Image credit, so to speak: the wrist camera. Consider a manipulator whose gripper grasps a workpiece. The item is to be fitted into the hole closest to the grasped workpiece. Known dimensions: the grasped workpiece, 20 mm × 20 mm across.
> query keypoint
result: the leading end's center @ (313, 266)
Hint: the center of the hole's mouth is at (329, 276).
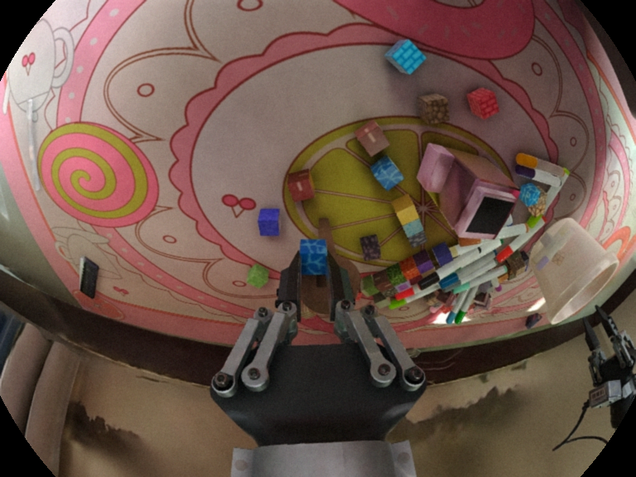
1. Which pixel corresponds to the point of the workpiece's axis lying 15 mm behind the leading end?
(313, 251)

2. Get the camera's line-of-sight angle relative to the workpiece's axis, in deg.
52

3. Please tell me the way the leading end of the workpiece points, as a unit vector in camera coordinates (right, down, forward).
[-0.02, 0.85, 0.53]

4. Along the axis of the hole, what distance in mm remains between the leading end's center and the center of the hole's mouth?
10 mm

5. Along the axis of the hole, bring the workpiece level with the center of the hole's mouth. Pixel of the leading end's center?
(312, 274)

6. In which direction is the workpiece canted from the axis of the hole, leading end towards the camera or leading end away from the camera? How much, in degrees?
11 deg towards

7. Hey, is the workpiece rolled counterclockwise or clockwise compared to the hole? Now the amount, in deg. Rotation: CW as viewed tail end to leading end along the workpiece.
1 deg clockwise

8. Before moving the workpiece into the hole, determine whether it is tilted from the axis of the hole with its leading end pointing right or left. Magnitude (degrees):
1 deg right
